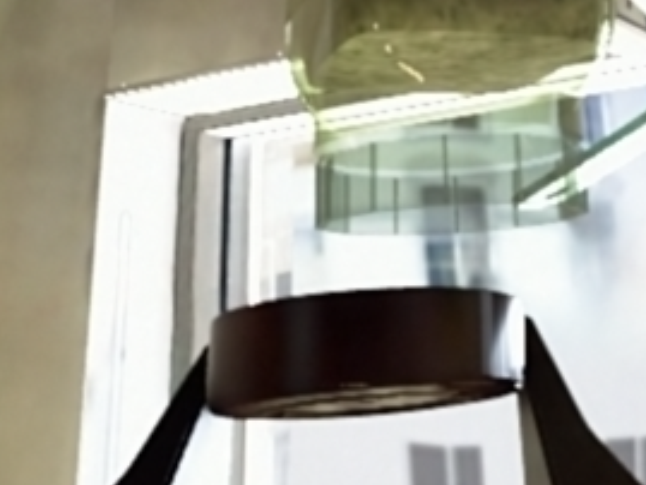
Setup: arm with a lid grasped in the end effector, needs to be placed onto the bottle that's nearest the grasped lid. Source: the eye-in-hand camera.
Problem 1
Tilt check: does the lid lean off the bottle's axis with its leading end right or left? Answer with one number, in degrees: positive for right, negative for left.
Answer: -1
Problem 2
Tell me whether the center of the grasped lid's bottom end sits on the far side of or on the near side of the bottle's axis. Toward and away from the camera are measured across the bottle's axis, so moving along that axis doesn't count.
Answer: far side
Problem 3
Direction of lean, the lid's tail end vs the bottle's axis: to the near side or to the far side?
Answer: near side
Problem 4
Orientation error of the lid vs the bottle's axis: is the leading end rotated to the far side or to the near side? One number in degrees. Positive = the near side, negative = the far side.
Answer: -7
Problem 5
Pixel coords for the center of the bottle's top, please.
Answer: (452, 220)
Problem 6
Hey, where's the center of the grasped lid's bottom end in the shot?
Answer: (369, 314)
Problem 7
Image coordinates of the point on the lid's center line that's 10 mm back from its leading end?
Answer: (370, 388)
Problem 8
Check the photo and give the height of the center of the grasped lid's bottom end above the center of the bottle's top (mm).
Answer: 11.5 mm
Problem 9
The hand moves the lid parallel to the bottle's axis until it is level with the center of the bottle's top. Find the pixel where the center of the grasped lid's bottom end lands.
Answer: (368, 233)
